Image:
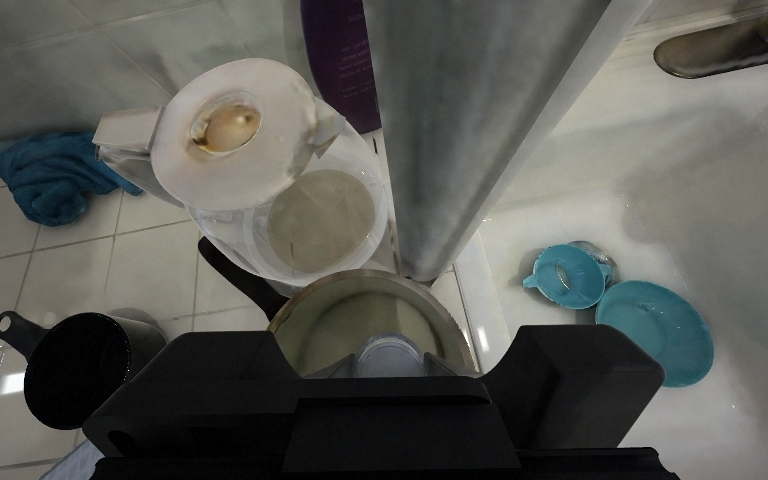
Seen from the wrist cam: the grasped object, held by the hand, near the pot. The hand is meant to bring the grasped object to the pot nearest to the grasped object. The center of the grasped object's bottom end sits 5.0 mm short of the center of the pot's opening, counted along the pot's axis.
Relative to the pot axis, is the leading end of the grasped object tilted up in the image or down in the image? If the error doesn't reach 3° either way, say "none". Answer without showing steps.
down
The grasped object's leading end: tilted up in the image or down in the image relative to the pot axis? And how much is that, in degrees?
7° down
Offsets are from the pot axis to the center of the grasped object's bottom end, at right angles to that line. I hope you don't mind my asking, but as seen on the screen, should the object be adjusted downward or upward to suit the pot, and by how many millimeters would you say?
Downward, 8.7 mm
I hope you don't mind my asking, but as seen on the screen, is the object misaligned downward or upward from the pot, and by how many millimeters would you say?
Upward, 8.7 mm
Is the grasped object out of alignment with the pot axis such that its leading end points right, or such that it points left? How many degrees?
5° left
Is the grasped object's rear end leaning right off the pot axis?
yes
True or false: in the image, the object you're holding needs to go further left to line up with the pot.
True
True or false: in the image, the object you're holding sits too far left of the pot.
False
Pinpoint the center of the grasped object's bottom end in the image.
(389, 372)
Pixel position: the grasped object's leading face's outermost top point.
(389, 332)
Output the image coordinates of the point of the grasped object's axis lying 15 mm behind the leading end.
(389, 374)
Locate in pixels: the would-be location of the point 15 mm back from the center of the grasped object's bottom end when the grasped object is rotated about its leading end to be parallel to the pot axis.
(387, 378)
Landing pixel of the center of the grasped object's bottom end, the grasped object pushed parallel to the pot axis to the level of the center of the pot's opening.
(390, 370)
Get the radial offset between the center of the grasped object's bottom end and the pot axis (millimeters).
24.2
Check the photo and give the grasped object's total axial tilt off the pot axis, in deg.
8
